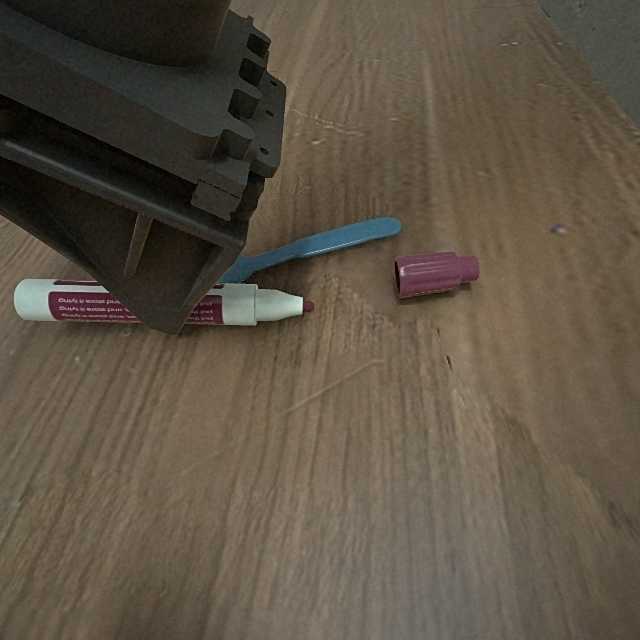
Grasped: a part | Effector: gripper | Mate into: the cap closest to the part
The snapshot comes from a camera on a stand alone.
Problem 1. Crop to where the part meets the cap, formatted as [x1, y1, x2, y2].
[210, 210, 410, 410]
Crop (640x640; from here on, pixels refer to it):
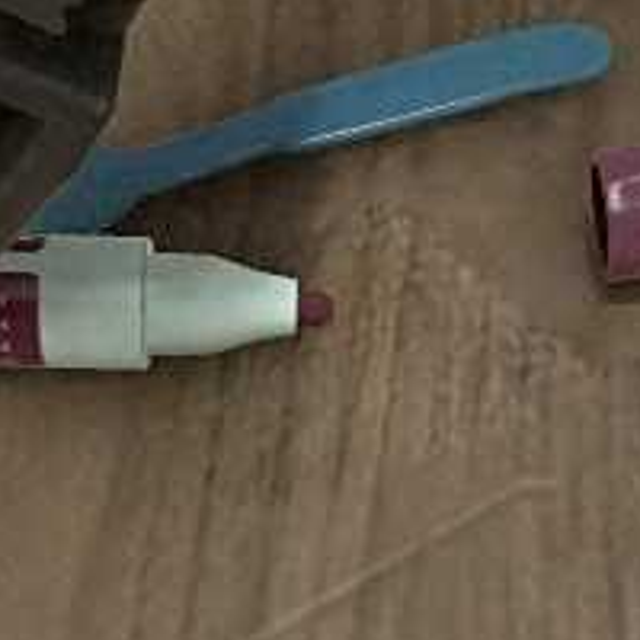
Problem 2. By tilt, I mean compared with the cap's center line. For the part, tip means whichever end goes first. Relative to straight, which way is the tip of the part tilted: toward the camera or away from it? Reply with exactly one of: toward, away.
away
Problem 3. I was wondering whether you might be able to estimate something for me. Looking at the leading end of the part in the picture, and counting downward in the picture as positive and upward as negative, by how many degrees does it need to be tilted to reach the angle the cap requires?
-8°
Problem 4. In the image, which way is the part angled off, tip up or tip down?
Tip down
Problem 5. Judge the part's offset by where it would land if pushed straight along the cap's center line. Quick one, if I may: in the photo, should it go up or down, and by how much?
Up, 7.4 mm
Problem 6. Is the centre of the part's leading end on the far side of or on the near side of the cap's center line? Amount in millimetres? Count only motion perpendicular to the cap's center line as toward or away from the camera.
Unclear from this view: probably between 8.0 mm to the near side and 8.0 mm to the far side. A closer look or another angle would help.
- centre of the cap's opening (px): (600, 216)
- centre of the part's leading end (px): (333, 307)
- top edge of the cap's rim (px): (594, 160)
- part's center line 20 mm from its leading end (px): (180, 304)
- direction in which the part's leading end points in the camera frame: [1.00, 0.02, 0.07]
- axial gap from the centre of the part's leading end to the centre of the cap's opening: 35.7 mm
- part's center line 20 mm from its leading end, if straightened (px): (185, 325)
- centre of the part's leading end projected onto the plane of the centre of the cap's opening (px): (604, 274)
